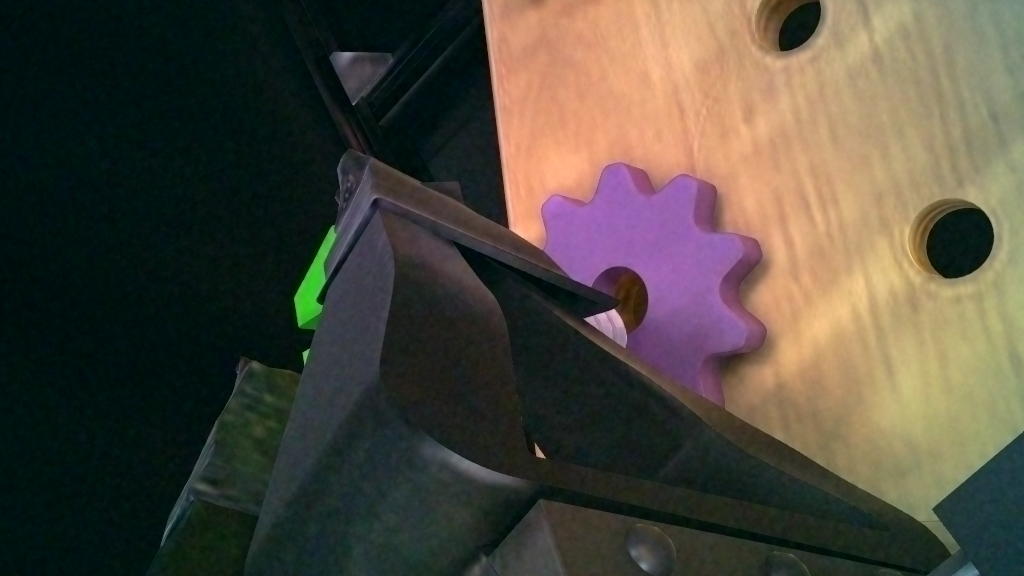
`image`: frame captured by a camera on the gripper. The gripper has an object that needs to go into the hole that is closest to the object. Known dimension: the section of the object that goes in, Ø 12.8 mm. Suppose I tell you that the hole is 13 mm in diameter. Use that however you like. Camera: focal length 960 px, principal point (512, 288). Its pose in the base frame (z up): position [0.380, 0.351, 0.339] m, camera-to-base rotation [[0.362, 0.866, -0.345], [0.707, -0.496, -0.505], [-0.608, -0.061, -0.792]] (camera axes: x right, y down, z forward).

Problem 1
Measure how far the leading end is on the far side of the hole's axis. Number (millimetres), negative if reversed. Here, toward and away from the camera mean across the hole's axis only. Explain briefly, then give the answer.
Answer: Leading end at (607, 334), hole at (617, 301)
Gap along the axis ≈ 5.2 mm
Pushed straight in, it lands at (622, 335)
Its miss has a component of 7.3 px to the near side
Scale that way ≈ 4.52 px/mm
Offset = 7.3 / 4.52 = 1.6 mm
Answer: -1.6
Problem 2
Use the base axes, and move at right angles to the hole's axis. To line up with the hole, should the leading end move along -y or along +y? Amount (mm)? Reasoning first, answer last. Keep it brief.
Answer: Move toward the bottom of the picture ≈ -6.5 mm, along [0.85, -0.53, 0.00]
Move to the far side ≈ 1.6 mm, along [-0.53, -0.85, 0.00]
y: -6.5 × -0.53 + 1.6 × -0.85 = 2.1 mm
Answer: +y, 2.1 mm
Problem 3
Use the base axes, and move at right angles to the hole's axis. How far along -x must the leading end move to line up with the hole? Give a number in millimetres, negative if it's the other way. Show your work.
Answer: Move toward the bottom of the picture ≈ -6.5 mm, along [0.85, -0.53, 0.00]
Move to the far side ≈ 1.6 mm, along [-0.53, -0.85, 0.00]
x: -6.5 × 0.85 + 1.6 × -0.53 = -6.4 mm
Answer: 6.4
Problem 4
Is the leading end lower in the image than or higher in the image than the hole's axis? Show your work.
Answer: Leading end at (607, 334), hole at (617, 301)
Gap along the axis ≈ 5.2 mm
Pushed straight in, it lands at (622, 335)
Its miss has a component of 34.0 px toward the bottom of the picture
Scale that way ≈ 5.25 px/mm
Offset = 34.0 / 5.25 = 6.5 mm
Answer: lower
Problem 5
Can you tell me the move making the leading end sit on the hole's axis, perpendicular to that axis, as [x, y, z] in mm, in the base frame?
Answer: [-6.3, 2.1, 0.0]
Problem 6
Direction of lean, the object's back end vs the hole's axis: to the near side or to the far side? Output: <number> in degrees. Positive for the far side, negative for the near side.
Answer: 6
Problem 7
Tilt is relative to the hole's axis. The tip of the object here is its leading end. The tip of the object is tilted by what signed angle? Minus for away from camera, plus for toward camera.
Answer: +6°
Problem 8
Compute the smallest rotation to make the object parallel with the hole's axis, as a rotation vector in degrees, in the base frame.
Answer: [-5, 4, 0]
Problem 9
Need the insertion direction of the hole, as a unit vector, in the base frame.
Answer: [0.00, 0.00, -1.00]
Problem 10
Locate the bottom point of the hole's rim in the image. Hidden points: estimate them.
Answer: (614, 336)
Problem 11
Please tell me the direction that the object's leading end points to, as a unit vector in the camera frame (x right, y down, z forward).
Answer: [0.69, 0.08, 0.72]
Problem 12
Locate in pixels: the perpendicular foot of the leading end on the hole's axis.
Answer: (602, 299)
